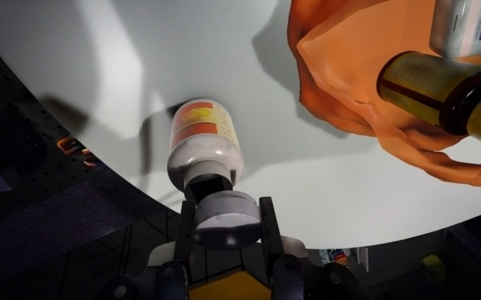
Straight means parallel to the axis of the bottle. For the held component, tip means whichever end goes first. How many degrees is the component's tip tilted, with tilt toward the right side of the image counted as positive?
4°
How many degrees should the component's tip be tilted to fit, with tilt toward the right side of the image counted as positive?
-4°
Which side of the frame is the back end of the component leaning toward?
Left
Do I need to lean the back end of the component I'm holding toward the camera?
Yes.
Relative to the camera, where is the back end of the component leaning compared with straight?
Away from the camera
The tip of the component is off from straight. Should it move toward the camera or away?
away
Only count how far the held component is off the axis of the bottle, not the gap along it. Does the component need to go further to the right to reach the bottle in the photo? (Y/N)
N
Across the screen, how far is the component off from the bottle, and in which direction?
10.0 mm to the right
